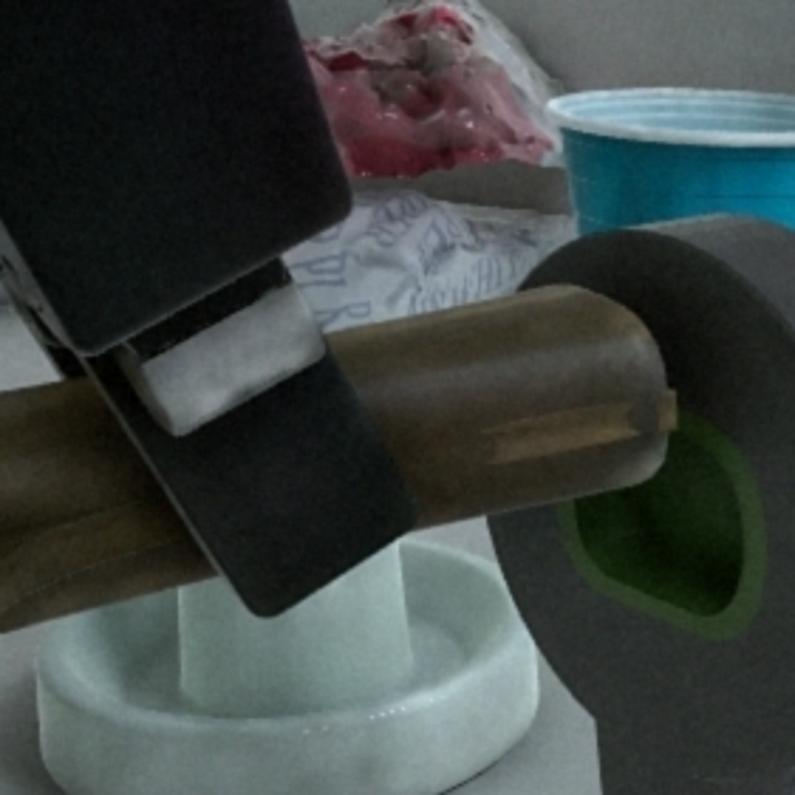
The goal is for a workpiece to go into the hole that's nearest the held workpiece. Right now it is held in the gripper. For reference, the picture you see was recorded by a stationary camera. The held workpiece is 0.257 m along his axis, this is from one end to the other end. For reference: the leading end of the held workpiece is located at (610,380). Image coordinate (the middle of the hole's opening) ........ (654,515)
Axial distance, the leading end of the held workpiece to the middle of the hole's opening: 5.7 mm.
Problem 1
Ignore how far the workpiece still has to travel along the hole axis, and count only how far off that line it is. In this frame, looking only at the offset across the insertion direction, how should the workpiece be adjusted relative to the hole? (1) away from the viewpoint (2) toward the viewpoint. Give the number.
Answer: 1

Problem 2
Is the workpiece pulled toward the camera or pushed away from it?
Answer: pulled

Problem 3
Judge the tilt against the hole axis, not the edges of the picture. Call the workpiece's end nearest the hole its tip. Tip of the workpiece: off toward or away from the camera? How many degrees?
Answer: Toward, 10.5°

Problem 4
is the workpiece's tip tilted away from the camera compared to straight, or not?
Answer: no

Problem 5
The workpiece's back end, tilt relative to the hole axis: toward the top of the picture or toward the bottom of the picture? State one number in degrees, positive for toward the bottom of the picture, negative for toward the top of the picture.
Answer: -1.9

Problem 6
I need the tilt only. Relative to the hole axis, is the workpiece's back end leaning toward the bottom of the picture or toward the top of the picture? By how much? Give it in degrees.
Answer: 1.9° up
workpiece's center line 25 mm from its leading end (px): (447,417)
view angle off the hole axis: 49.8°
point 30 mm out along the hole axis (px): (489,572)
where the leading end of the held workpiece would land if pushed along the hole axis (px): (640,372)
